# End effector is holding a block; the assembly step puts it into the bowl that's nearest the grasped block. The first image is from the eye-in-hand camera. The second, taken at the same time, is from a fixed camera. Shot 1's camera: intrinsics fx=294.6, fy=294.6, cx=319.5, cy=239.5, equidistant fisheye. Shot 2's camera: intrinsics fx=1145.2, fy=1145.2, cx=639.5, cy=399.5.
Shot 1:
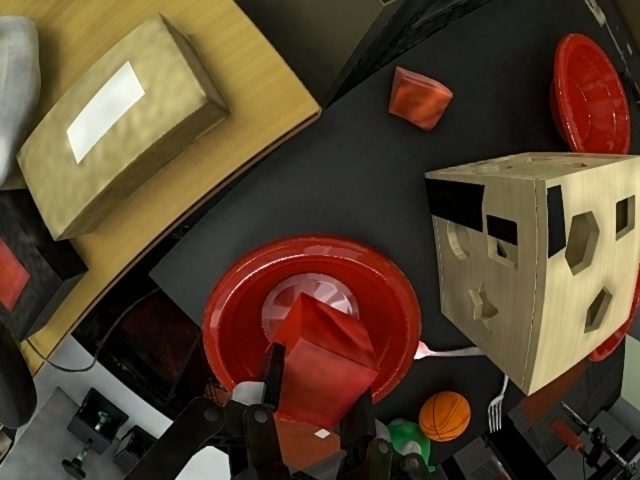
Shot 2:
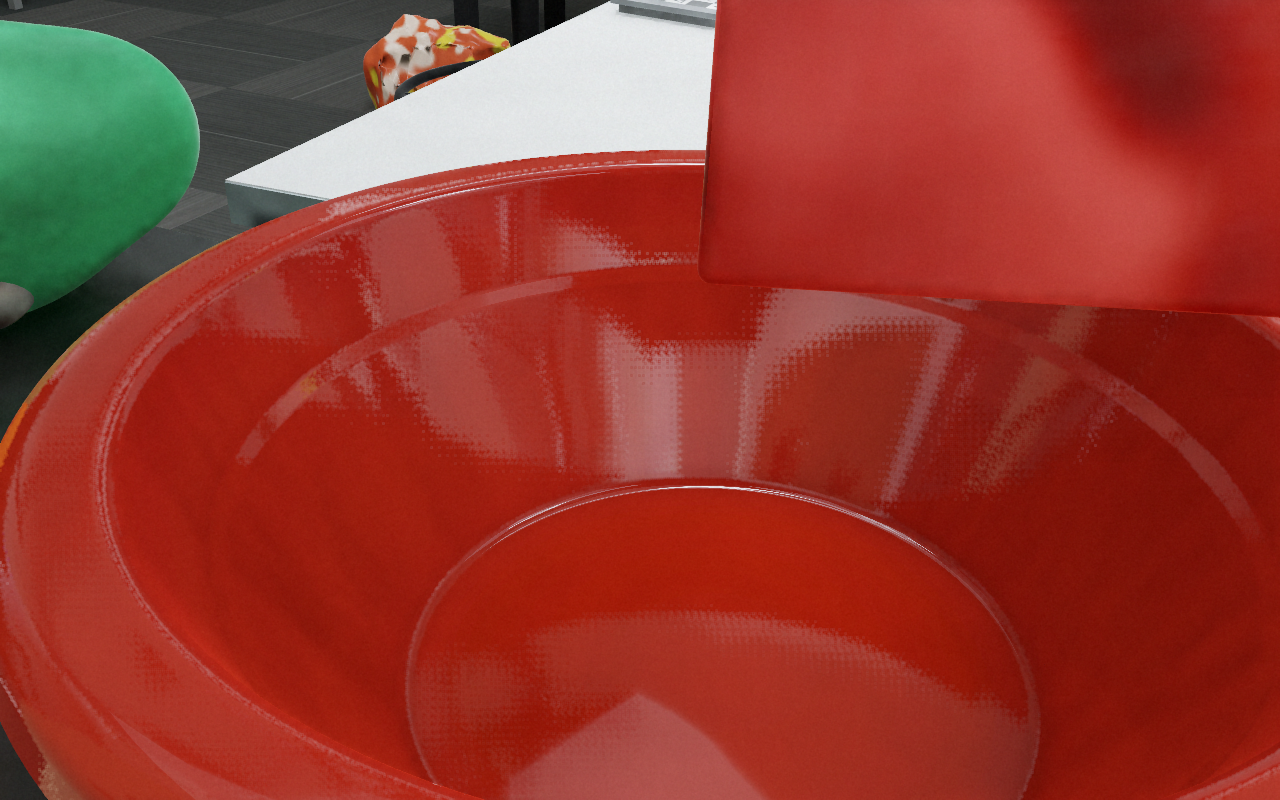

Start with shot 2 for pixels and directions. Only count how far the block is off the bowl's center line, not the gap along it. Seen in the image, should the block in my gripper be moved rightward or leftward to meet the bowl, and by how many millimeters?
Leftward, 21.1 mm
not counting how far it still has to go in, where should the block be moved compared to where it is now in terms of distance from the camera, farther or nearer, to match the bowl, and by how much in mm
farther, 23.9 mm
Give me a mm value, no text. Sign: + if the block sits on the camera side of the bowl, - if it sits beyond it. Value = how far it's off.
23.9
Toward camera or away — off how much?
23.9 mm toward the camera.
